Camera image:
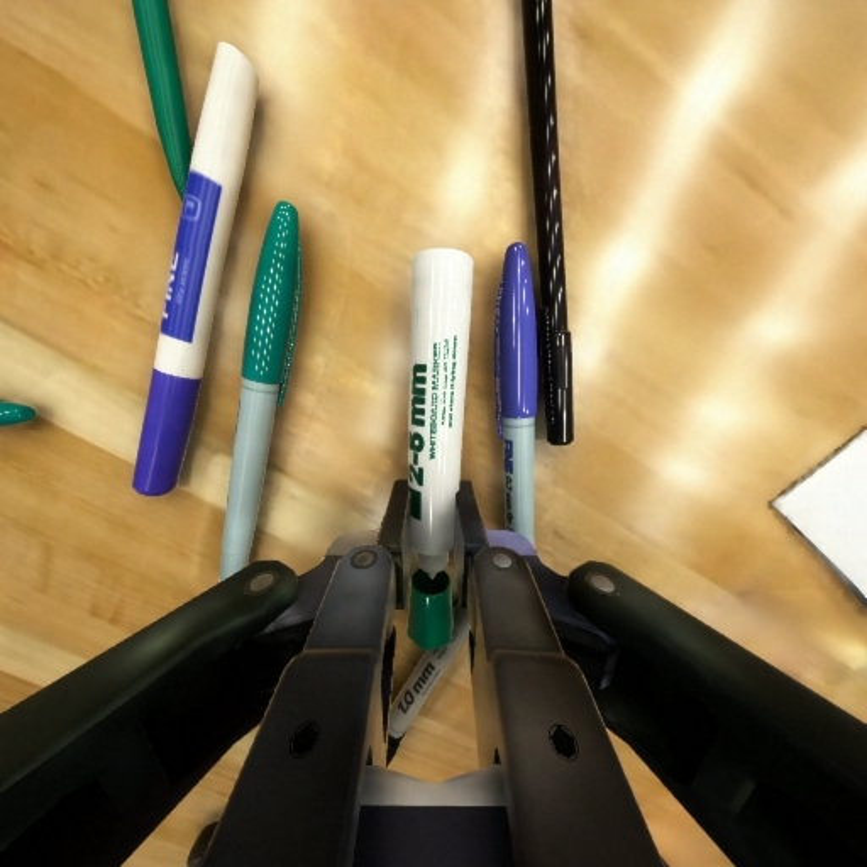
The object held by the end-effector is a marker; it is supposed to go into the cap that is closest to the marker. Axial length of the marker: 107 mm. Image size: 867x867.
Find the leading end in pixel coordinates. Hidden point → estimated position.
(431, 577)
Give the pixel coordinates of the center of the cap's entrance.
(430, 580)
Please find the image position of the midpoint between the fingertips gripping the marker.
(433, 504)
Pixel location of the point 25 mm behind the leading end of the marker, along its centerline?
(434, 518)
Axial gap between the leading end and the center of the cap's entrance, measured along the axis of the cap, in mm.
2.6 mm
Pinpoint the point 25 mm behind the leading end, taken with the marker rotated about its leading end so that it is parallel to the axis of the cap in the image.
(433, 517)
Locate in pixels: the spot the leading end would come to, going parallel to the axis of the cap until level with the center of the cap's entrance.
(431, 583)
